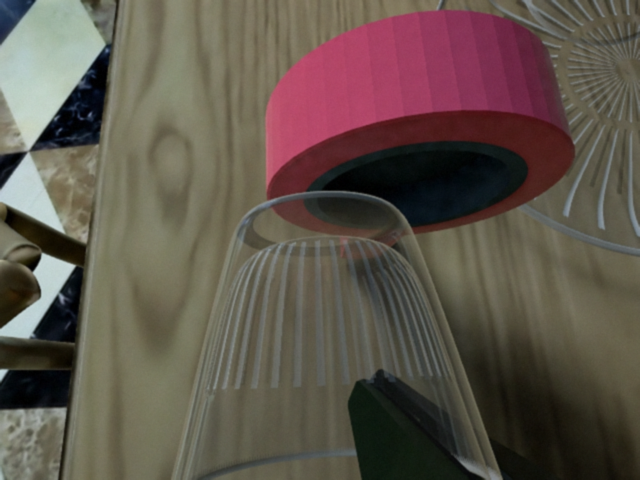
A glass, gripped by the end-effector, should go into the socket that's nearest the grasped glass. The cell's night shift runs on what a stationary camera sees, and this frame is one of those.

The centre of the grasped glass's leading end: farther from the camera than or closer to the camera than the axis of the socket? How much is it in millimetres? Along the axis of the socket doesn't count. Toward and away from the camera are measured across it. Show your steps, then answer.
Leading end at [321, 225], socket at [409, 196]
Gap along the axis ≈ 10.3 mm
Pushed straight in, it lands at [319, 197]
Its miss has a component of 8.3 px closer to the camera
Scale that way ≈ 1.06 px/mm
Offset = 8.3 / 1.06 = 7.8 mm
Answer: 7.8 mm closer
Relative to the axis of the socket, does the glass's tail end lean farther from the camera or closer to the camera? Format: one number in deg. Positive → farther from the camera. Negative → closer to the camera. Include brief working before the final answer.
Leading end at [321, 225]
50 mm back along its center line: [329, 380]
If it were straight, that would be at [329, 379]
The difference has a component of 1.0 px closer to the camera
At about 0.46 px/mm, that's 1.0 / 0.46 = 2.2 mm
Its tail end leans asin(2.2 / 50) = 3° that way, so its leading end points farther from the camera
Answer: -3
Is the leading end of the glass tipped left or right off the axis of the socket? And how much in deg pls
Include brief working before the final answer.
Leading end at [321, 225]
50 mm back along its center line: [329, 380]
If it were straight, that would be at [329, 379]
The difference has a component of 0.5 px right
At about 3.26 px/mm, that's 0.5 / 3.26 = 0.2 mm
Its tail end leans asin(0.2 / 50) = 0° that way
Answer: 0 deg
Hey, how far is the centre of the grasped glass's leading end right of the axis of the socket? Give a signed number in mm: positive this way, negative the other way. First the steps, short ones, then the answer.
Leading end at [321, 225], socket at [409, 196]
Gap along the axis ≈ 10.3 mm
Pushed straight in, it lands at [319, 197]
Its miss has a component of 89.9 px left
Scale that way ≈ 2.84 px/mm
Offset = 89.9 / 2.84 = 31.7 mm
Answer: -31.7
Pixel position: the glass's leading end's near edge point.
[306, 190]
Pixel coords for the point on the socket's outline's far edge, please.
[404, 225]
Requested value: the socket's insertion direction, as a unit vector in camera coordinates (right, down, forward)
[-0.05, -0.96, 0.28]
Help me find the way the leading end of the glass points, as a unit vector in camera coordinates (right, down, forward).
[-0.05, -0.95, 0.32]
